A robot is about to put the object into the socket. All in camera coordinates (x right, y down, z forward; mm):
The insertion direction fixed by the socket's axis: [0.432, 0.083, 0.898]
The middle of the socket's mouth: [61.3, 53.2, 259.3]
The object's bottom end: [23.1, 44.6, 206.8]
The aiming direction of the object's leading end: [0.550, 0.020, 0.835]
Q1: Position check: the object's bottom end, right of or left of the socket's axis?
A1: left
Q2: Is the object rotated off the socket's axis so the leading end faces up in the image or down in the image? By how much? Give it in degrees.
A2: up, 3°
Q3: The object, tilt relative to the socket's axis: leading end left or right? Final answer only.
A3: right
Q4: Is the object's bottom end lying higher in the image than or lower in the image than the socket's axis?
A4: higher
